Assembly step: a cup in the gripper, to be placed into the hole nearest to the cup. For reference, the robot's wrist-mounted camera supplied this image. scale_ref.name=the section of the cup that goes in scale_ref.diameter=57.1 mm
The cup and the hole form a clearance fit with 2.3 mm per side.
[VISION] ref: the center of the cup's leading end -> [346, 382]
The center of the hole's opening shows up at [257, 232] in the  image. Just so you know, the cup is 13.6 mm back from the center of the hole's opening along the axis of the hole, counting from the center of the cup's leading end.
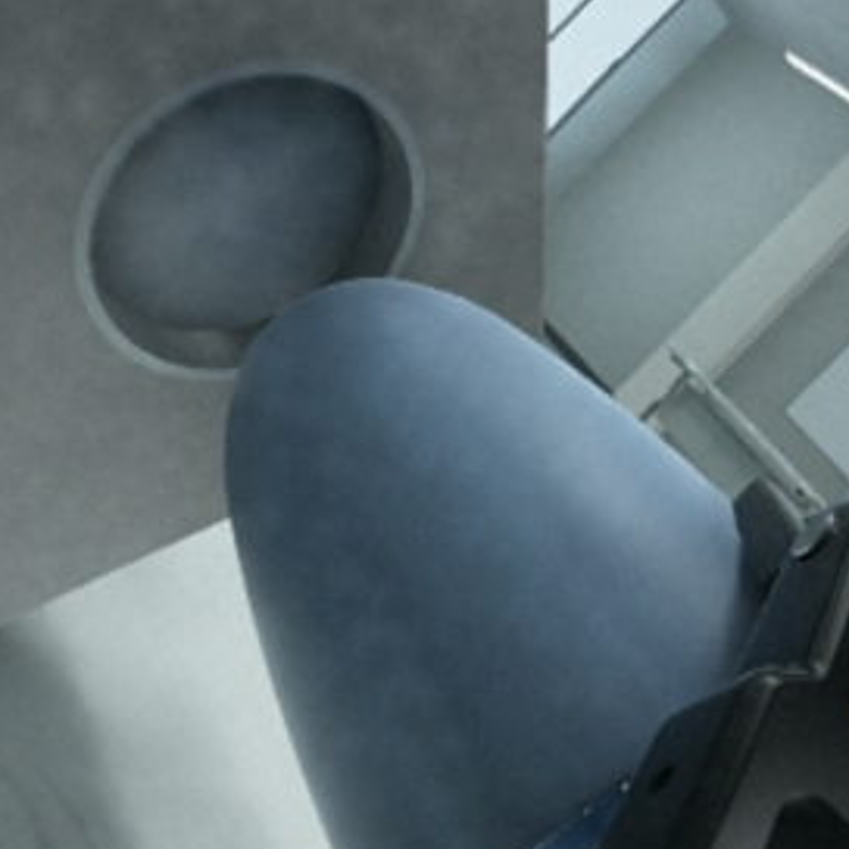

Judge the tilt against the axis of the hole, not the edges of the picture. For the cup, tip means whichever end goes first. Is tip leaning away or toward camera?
away

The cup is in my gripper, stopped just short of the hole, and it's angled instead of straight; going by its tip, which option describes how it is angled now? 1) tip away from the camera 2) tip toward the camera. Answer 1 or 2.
1

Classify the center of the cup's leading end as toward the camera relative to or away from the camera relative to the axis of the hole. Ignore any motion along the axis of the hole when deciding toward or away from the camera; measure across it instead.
away

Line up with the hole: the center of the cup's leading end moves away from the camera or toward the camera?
toward

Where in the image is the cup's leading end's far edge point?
[392, 453]

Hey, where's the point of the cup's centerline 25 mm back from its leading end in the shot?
[397, 460]

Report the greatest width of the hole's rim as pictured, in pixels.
342 px

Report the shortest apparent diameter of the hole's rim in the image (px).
273 px

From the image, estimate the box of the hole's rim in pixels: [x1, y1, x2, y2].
[88, 73, 411, 369]

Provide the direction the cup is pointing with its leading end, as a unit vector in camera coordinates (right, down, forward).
[-0.46, -0.68, 0.57]

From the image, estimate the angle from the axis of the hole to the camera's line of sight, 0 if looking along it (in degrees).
35 degrees

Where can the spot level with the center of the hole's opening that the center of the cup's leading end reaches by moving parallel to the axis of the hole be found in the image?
[321, 343]
